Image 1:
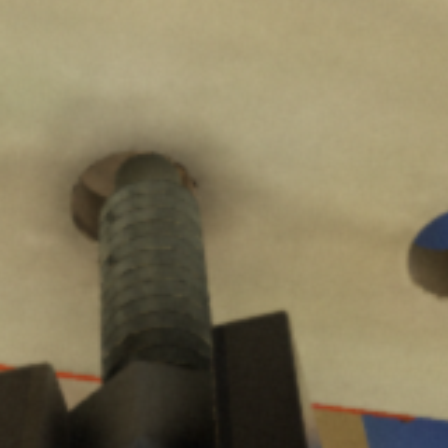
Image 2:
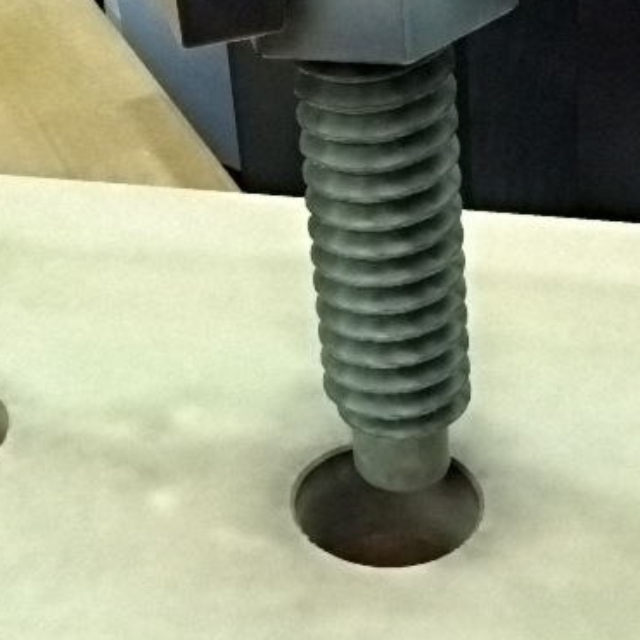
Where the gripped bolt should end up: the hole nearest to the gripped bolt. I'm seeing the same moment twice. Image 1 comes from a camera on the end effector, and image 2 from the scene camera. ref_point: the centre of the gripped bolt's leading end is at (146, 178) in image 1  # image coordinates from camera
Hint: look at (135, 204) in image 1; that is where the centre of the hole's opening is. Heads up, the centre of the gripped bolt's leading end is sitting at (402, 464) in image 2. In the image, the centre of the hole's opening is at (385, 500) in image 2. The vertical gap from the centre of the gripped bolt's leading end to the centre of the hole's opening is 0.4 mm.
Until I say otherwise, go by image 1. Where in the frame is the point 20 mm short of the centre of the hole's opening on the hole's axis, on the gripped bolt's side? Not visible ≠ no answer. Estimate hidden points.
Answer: (143, 318)

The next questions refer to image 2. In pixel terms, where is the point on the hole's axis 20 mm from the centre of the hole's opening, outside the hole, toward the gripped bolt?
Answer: (371, 293)

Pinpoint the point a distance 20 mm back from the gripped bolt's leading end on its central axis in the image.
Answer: (387, 258)

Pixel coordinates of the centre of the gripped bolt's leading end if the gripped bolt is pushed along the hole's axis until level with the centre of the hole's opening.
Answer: (402, 468)

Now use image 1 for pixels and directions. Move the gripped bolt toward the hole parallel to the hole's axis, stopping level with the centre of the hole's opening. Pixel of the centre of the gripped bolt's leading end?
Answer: (146, 176)

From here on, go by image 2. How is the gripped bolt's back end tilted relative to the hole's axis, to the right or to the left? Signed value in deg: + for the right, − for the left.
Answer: -0.6

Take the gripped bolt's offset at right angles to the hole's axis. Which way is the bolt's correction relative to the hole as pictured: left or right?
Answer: Left

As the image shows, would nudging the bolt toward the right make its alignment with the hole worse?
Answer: Yes

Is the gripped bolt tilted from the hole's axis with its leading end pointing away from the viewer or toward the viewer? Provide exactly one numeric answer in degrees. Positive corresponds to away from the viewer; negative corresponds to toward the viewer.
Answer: -0.5

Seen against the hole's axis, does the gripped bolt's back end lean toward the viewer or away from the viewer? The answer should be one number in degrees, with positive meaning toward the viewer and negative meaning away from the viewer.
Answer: -0.5

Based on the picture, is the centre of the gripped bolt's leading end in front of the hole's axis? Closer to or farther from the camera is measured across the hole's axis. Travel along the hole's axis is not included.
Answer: no

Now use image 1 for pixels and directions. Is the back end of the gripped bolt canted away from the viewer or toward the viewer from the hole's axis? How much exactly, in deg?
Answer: 0.5° toward

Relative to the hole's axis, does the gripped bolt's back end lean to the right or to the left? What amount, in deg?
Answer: 0.6° left
